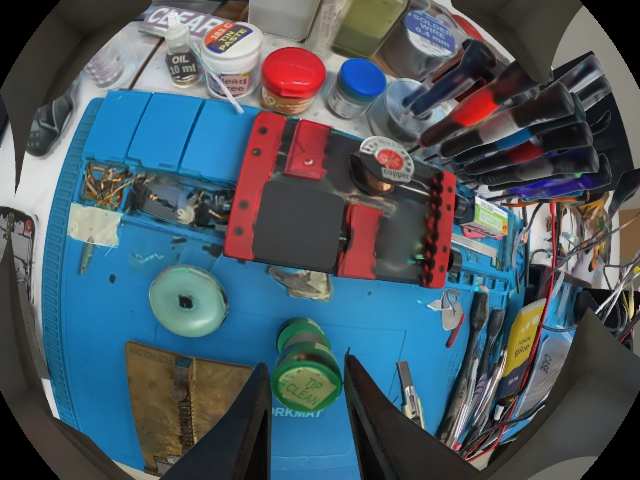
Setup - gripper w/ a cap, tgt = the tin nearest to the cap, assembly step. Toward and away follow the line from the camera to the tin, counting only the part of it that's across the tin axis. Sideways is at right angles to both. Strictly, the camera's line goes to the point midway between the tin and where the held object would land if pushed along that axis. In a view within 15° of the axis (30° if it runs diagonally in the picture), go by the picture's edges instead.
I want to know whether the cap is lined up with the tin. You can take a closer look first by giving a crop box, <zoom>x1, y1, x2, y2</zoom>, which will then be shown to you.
<zoom>230, 310, 340, 420</zoom>
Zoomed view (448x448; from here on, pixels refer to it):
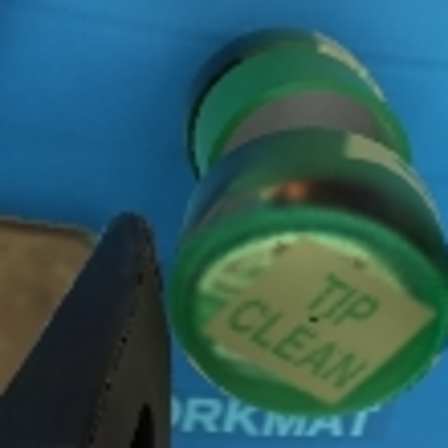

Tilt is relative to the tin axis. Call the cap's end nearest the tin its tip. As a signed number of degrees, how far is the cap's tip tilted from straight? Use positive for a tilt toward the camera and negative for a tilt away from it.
-4.6°

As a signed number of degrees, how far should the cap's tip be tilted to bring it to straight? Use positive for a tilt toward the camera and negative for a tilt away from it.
+4.6°
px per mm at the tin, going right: 8.0
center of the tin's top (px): [311, 177]
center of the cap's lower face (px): [311, 242]
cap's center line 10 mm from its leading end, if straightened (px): [331, 283]
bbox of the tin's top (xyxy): [205, 79, 412, 267]
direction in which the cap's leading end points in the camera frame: [-0.06, 0.04, 1.00]
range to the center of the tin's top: 12.7 cm

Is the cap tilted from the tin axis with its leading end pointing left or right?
right
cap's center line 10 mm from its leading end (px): [313, 284]

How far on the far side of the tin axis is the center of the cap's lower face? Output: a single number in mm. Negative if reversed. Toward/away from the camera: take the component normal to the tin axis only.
3
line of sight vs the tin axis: 26.8°
